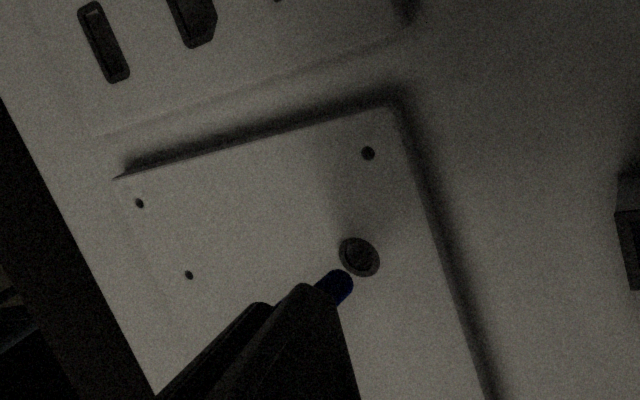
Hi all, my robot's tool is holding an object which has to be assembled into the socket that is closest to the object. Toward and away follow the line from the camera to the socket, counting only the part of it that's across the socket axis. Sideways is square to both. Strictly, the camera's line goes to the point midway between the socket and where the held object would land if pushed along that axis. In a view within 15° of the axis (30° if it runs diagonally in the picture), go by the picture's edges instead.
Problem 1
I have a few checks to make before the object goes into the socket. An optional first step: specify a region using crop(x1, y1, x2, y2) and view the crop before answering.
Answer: crop(290, 230, 400, 340)
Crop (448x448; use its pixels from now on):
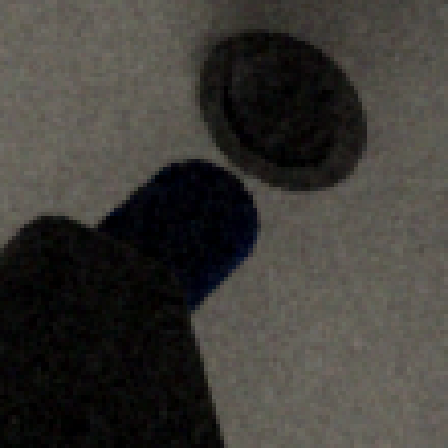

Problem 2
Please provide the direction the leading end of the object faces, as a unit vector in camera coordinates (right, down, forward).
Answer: [0.41, -0.22, 0.89]

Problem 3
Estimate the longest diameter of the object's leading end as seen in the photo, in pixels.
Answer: 123

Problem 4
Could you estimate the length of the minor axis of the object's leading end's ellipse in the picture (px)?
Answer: 104

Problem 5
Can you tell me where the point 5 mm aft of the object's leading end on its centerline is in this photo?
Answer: x=173, y=241

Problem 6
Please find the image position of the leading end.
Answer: x=202, y=214

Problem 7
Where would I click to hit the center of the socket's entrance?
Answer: x=280, y=112

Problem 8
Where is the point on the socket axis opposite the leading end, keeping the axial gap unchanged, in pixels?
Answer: x=226, y=179

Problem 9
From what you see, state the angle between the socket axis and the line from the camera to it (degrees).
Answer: 39

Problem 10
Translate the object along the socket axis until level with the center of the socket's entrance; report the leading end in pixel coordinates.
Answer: x=257, y=147

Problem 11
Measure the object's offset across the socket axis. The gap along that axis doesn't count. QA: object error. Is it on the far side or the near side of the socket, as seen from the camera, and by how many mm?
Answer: Far side, 3.8 mm

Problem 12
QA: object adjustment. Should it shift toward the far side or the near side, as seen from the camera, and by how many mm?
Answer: Near side, 3.8 mm

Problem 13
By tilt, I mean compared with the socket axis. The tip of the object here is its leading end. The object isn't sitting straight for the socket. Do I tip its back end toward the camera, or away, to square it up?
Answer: Away
